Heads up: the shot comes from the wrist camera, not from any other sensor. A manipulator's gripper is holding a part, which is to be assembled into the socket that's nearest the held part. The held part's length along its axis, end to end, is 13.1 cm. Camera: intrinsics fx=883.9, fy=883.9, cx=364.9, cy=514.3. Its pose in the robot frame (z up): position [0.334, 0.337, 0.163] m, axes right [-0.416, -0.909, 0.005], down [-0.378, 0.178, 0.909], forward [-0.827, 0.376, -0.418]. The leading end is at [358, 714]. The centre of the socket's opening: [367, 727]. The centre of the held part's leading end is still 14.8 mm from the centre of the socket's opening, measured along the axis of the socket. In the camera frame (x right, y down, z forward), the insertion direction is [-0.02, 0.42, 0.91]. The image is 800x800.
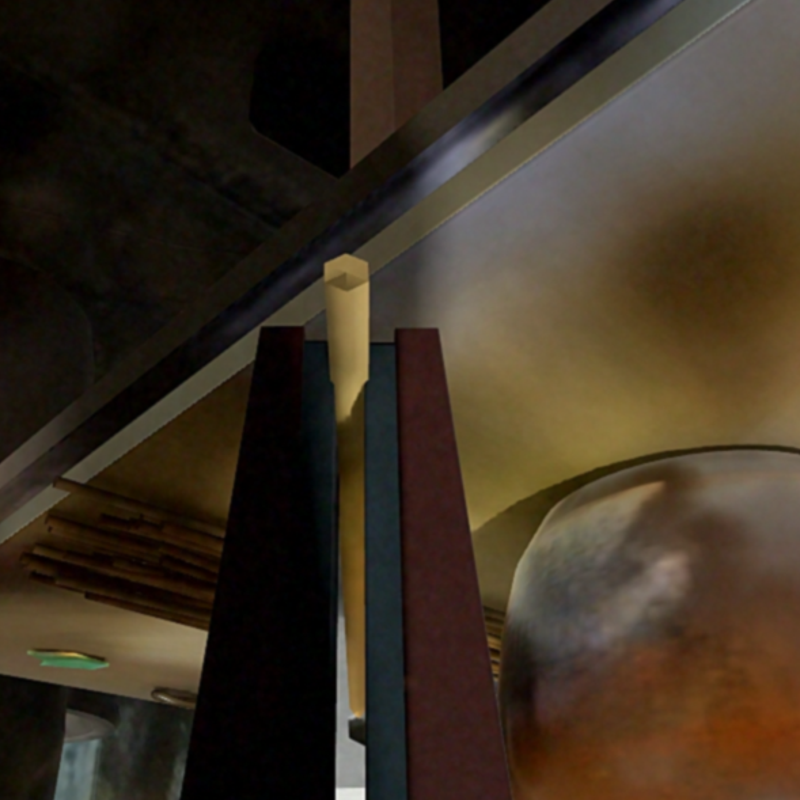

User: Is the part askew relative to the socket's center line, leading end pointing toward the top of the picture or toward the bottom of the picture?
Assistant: down

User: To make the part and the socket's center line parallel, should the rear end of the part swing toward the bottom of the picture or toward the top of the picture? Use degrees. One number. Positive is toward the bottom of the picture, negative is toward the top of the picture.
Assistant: 4

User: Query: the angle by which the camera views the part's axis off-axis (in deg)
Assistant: 16 deg

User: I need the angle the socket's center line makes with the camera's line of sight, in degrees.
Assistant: 11 deg

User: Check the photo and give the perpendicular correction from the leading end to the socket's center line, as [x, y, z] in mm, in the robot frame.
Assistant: [-1.0, -2.0, -0.3]

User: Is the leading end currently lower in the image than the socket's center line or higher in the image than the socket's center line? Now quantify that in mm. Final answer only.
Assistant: 0 mm

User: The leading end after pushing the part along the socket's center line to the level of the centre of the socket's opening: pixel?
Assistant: [357, 728]

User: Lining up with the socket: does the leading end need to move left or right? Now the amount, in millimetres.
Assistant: right, 2 mm

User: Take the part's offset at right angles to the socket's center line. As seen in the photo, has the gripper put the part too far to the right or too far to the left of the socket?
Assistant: It has put it too far to the left.

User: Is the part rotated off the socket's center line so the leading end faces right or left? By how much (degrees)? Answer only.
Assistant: right, 1 deg

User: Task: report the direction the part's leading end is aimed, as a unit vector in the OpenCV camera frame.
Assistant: [0.00, 0.48, 0.88]

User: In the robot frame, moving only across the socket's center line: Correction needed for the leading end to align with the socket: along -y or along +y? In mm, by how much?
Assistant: -y, 2 mm
